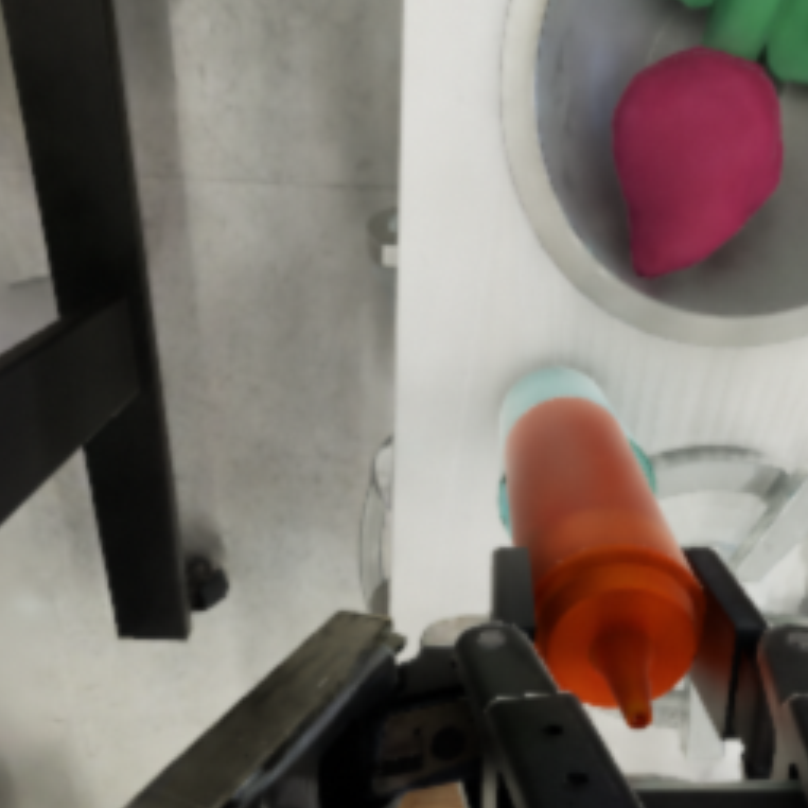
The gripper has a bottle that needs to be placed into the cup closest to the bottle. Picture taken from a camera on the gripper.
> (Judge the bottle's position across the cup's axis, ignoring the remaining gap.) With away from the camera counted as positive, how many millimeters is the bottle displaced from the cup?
-19.6 mm
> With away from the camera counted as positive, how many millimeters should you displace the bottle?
19.6 mm
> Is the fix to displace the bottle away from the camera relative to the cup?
Yes
